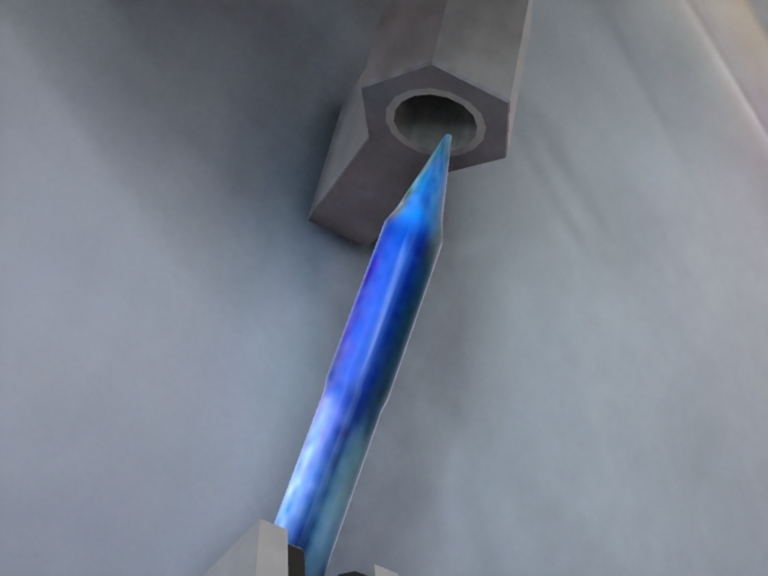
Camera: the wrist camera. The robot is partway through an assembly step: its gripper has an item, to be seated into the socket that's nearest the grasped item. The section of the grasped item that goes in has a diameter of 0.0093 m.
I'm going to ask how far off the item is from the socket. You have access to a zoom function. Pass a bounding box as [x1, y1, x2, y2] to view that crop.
[300, 40, 550, 290]
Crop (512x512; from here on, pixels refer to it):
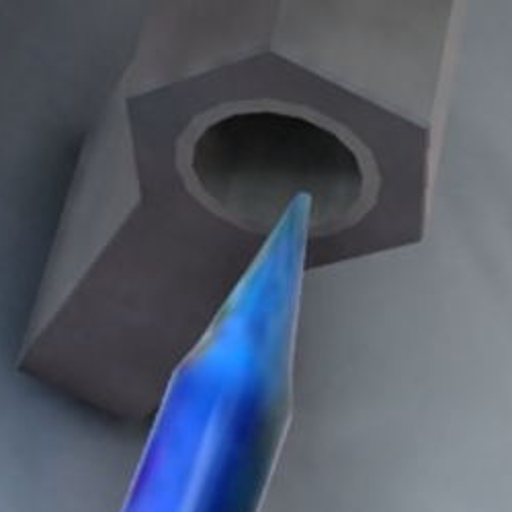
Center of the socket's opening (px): (276,172)
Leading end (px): (303,196)
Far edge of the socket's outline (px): (265,225)
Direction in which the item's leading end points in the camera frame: [0.32, -0.89, 0.34]
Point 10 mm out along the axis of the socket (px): (253,271)
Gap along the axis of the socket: 3 mm
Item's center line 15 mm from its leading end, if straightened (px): (268,351)
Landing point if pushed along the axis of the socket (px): (309,169)

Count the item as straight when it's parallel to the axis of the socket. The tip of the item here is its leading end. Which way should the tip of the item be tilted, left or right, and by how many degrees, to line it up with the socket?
Left, 6 degrees

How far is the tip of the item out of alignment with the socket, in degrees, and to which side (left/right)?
6 degrees, right

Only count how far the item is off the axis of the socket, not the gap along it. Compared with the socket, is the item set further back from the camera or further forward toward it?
Further forward

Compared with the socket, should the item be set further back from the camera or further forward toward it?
Further back

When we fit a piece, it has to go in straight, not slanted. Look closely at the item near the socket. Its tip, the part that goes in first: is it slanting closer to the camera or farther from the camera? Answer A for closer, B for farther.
A

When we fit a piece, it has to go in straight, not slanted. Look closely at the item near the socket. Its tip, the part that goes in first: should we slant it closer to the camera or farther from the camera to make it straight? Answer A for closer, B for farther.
B
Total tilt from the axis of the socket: 11 degrees
